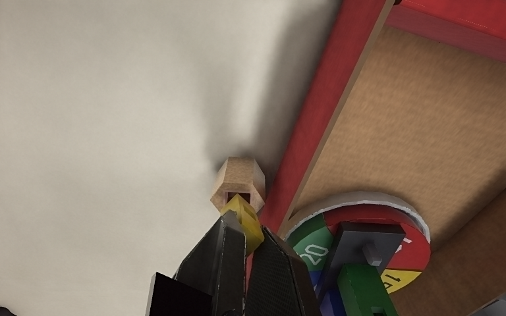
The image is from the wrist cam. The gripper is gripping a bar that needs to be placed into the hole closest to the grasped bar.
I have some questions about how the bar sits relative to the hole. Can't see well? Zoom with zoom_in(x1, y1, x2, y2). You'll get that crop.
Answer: zoom_in(180, 180, 280, 280)
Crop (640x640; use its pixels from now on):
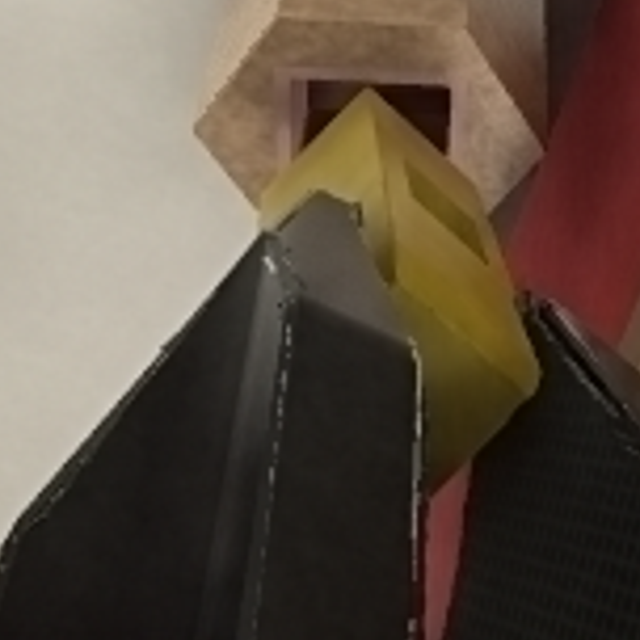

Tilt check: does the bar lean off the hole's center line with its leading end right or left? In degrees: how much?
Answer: Left, 5°

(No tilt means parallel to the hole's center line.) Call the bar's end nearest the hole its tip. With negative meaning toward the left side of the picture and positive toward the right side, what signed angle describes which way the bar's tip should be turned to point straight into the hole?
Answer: +5°

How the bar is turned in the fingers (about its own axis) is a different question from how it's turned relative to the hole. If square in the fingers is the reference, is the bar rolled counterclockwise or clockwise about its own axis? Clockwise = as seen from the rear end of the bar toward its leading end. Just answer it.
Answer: Clockwise

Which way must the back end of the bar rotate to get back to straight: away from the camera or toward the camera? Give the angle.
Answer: Away from the camera, 26°

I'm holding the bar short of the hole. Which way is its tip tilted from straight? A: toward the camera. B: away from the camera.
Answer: B
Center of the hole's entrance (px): (369, 142)
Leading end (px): (368, 191)
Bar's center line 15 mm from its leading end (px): (378, 256)
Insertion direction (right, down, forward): [0.03, -0.53, 0.85]
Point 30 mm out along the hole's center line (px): (336, 418)
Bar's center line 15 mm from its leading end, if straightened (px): (353, 324)
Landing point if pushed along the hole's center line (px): (374, 144)
